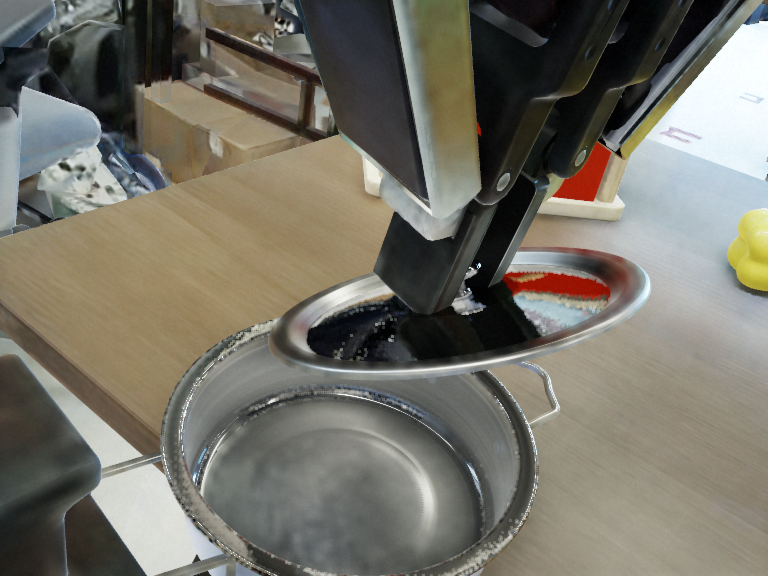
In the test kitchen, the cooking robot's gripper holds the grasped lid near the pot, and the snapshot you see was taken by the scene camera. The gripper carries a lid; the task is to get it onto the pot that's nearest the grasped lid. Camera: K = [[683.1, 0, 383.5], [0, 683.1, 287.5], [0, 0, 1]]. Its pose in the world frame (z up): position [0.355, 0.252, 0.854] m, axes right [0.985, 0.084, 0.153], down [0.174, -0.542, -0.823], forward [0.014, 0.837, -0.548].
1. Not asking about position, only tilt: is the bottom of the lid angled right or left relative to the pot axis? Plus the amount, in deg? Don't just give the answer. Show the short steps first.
Bottom at [453, 308]
10 mm back along its center line: [447, 273]
If it were straight, that would be at [461, 277]
The difference has a component of 14.3 px left
At about 3.85 px/mm, that's 14.3 / 3.85 = 3.7 mm
Its rear end leans asin(3.7 / 10) = 22° that way, so its bottom points right
Answer: right, 22°
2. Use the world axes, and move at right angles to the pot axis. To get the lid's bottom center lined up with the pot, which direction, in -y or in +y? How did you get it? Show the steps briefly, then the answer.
Move right ≈ -18.9 mm, along [1.00, -0.08, 0.00]
Move away from the camera ≈ -19.2 mm, along [0.08, 1.00, 0.00]
y: -18.9 × -0.08 + -19.2 × 1.0 = -17.7 mm
Answer: -y
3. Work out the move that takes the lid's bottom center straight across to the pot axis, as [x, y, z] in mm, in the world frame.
[-20.4, -17.6, 0.0]
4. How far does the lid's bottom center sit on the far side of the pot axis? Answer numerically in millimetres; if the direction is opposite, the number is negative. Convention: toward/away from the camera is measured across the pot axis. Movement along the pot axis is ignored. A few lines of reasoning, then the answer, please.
Bottom at [453, 308], pot at [355, 422]
Gap along the axis ≈ 29.8 mm
Pushed straight on, it lands at [432, 391]
Its miss has a component of 47.1 px away from the camera
Scale that way ≈ 2.46 px/mm
Offset = 47.1 / 2.46 = 19.1 mm
Answer: 19.1
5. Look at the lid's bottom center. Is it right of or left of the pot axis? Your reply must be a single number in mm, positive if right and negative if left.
18.9
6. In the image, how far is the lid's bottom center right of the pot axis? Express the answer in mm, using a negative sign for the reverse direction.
18.9
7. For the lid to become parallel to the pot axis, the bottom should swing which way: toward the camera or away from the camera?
away
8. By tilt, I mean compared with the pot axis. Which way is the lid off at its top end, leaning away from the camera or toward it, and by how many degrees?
Away from the camera, 16°
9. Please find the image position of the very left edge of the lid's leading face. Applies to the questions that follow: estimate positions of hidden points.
[302, 330]
